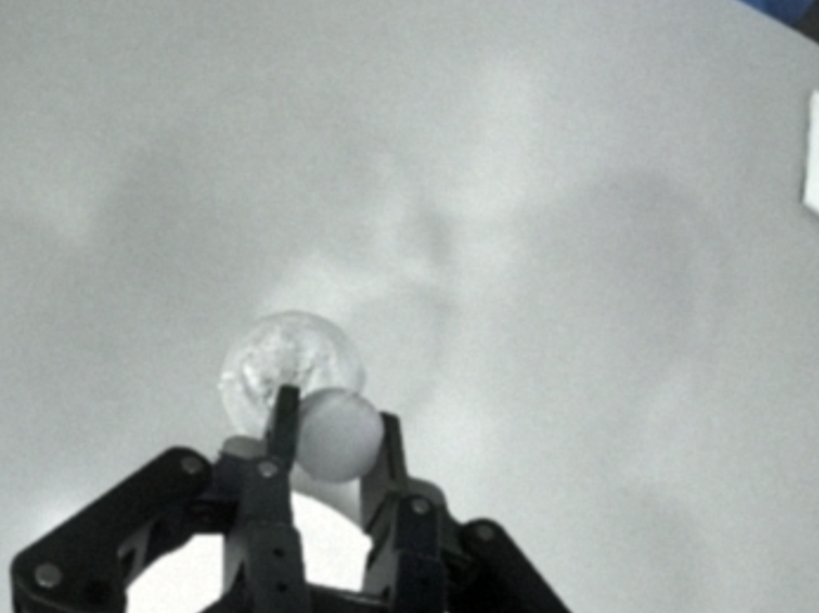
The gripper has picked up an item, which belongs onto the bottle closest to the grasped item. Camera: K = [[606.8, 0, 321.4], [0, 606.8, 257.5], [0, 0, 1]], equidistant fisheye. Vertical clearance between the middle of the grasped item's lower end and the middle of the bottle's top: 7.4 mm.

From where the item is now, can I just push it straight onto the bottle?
Not yet. Tilt the item's rear end 3.7° left, pivoting on its leading end. Move the item 10.3 mm left and 10.9 mm toward the top of the picture. Then push it straight on.
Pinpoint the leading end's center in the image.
(331, 431)
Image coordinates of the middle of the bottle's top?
(298, 396)
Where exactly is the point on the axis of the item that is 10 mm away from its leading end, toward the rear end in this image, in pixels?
(336, 437)
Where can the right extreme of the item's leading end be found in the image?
(376, 430)
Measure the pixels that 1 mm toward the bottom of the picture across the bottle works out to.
3.0
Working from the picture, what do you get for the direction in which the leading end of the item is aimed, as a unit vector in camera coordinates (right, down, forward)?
[-0.13, 0.12, 0.98]
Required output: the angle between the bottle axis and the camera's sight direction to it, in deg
5.8°
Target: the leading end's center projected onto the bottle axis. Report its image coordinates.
(299, 398)
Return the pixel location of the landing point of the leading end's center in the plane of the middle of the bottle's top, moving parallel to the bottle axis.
(329, 428)
